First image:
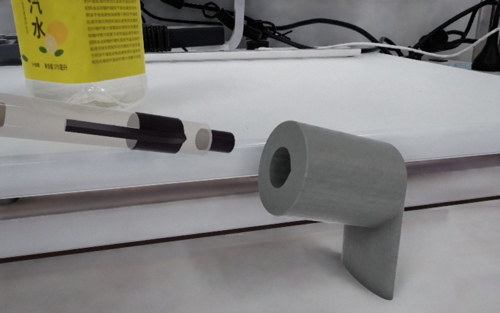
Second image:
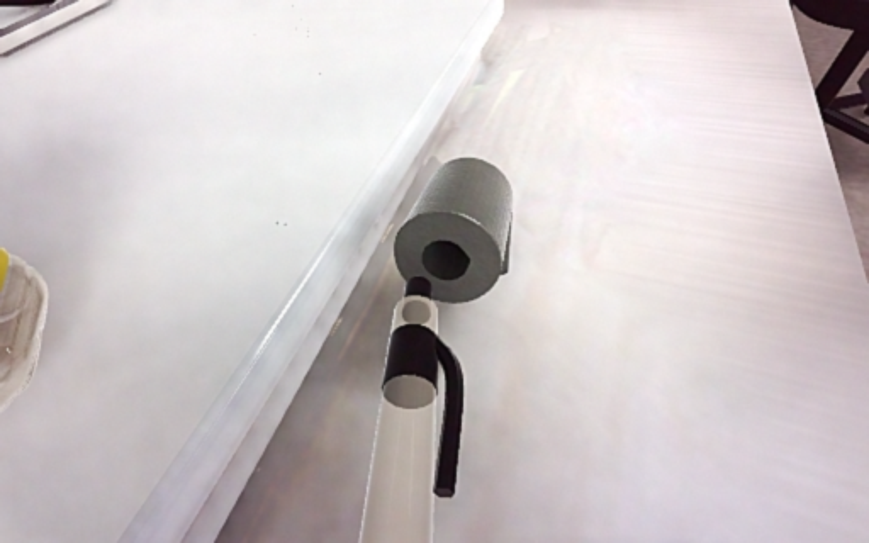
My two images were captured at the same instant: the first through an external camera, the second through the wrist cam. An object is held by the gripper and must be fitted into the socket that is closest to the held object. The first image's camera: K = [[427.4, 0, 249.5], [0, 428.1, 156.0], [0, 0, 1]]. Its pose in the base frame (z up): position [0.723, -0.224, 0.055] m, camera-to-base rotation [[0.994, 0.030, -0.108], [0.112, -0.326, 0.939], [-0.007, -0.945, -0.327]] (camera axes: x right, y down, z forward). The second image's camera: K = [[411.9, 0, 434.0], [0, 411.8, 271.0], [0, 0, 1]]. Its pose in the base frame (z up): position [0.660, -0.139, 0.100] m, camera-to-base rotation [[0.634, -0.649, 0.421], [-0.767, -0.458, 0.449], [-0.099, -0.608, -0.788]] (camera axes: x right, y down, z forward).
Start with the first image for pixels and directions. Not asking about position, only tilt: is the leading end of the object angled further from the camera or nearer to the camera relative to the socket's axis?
further

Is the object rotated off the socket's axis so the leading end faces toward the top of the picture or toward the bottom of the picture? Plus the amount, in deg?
3 degrees up

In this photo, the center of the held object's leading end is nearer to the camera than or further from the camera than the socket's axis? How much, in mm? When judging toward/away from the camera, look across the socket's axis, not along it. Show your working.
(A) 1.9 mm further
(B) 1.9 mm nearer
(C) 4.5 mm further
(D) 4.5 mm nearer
The first image: leading end at (229, 142), socket at (280, 167)
The second image: leading end at (418, 286), socket at (446, 260)
Let g be the gap along the axis, d the offset away from the first image's camera, and s the offset downward in the first image
s ≈ -5.3 mm
In the first image it looks 18.2 mm out along the axis: 0.88 g + 0.48 d + 0.01 s = 18.2
In the second image it looks -4.4 mm across the axis (right is positive): -0.86 d + 0.52 s = -4.4
Solving: g = 19.7 mm, d = 1.9 mm
So: A

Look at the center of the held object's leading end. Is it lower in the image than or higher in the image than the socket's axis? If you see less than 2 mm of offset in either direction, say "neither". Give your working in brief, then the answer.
Leading end at (229, 142), socket at (280, 167)
Gap along the axis ≈ 19.7 mm
Pushed straight in, it lands at (280, 152)
Its miss has a component of 14.9 px toward the top of the picture
Scale that way ≈ 2.83 px/mm
Offset = 14.9 / 2.83 = 5.3 mm
So: higher
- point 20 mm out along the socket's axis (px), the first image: (228, 158)
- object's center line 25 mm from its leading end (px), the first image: (160, 134)
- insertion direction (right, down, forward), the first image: [0.89, 0.16, 0.42]
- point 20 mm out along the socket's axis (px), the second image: (430, 302)
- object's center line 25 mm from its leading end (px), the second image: (412, 358)
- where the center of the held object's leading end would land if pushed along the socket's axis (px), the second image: (435, 247)

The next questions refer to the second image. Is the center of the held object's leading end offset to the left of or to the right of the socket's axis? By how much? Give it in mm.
4.5 mm left

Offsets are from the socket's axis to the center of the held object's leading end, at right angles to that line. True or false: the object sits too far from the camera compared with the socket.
False

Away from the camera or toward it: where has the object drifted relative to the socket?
Toward it
